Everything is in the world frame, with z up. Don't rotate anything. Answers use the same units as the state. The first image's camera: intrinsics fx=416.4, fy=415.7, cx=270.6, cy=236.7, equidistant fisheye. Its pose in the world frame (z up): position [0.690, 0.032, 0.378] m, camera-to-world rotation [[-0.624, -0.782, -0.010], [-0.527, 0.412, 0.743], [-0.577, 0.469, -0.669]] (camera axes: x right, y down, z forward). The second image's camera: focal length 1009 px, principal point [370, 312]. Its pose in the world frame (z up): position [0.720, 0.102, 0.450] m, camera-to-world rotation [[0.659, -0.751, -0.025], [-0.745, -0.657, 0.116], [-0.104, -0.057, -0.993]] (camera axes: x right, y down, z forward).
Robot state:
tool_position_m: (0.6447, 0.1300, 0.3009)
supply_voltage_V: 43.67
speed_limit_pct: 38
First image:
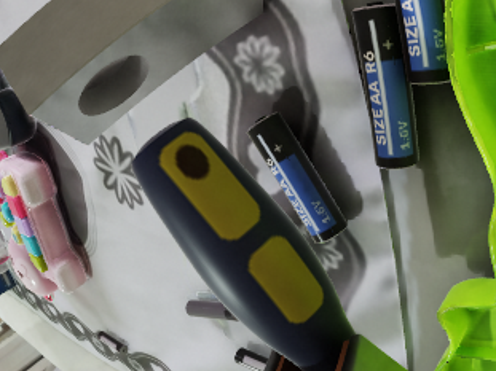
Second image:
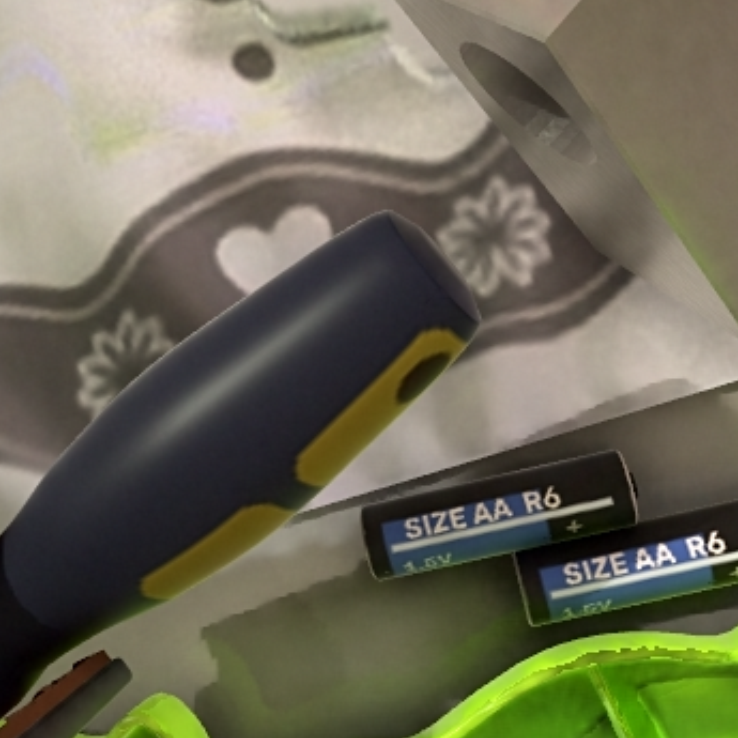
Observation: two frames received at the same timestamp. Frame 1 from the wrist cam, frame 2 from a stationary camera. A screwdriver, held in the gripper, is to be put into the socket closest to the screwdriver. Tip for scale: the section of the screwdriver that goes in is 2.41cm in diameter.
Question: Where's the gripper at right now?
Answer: (0.6447, 0.1300, 0.3009)
